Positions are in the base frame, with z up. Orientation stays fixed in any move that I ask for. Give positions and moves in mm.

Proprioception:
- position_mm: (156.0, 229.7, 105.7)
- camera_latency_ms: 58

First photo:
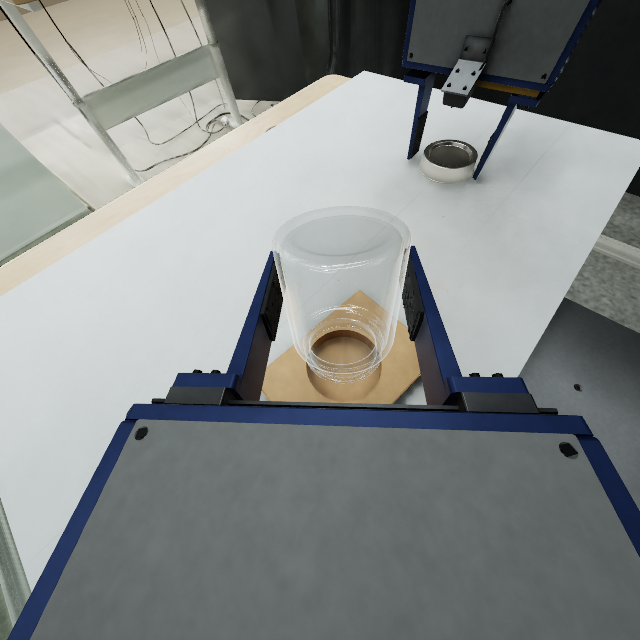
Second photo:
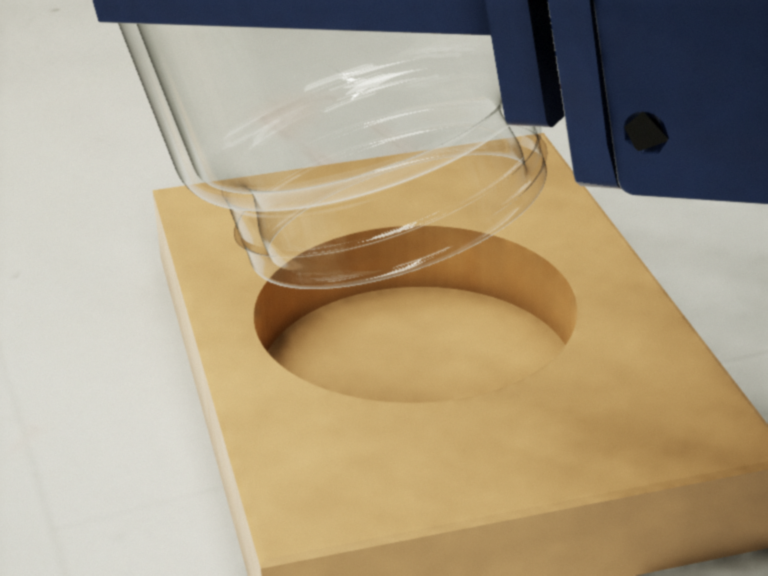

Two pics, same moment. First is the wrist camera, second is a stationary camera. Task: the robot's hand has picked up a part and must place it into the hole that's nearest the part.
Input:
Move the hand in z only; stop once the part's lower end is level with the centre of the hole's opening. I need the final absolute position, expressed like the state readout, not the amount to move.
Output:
(156.0, 229.7, 85.4)
